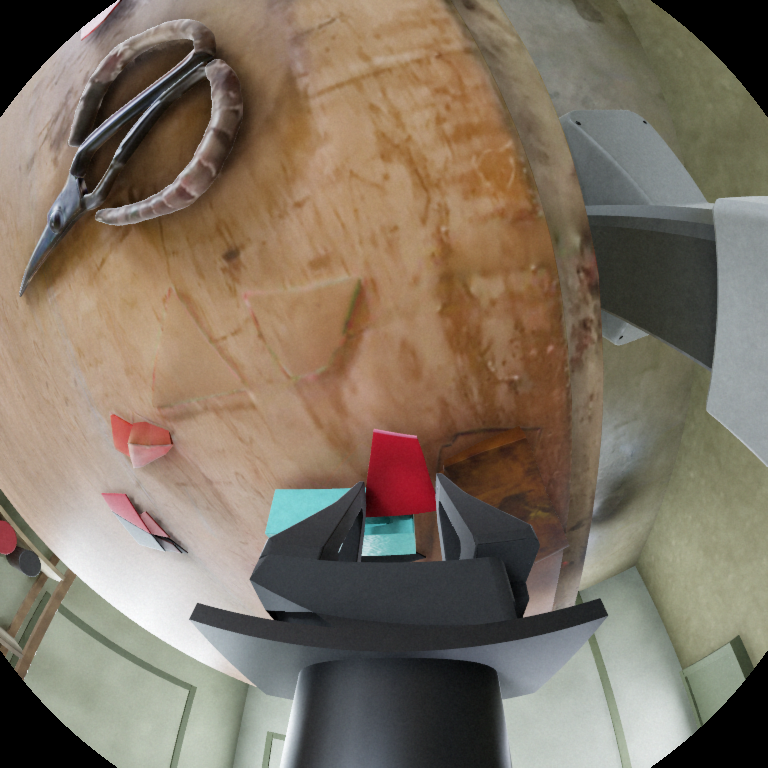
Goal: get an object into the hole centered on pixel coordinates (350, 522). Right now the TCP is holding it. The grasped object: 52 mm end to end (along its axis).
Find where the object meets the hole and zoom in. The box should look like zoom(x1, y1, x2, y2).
zoom(230, 290, 540, 600)
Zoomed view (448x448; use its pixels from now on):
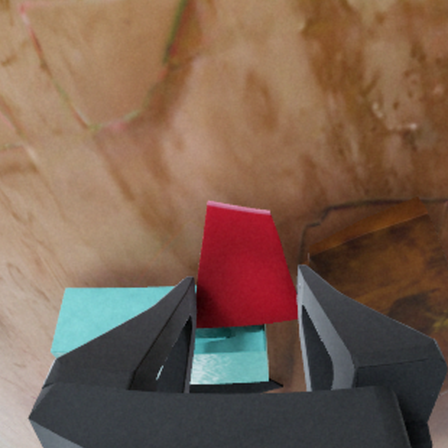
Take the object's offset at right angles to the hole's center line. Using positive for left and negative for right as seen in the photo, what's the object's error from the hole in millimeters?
-28.1 mm
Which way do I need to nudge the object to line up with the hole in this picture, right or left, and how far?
Left, 28.1 mm
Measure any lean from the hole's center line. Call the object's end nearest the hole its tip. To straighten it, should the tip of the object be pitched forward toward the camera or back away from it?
The tip should be pitched back away from the camera.
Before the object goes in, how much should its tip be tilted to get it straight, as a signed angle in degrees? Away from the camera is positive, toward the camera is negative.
+21°
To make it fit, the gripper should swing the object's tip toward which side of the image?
Right
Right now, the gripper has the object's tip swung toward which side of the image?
Left
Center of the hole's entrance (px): (174, 336)
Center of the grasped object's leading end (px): (248, 325)
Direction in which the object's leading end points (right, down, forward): [0.11, 0.95, 0.28]
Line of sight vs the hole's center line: 29 degrees
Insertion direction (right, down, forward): [0.12, 0.78, 0.62]
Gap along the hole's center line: 0.44 cm
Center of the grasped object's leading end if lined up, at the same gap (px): (171, 331)
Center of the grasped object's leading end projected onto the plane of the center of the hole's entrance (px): (249, 330)
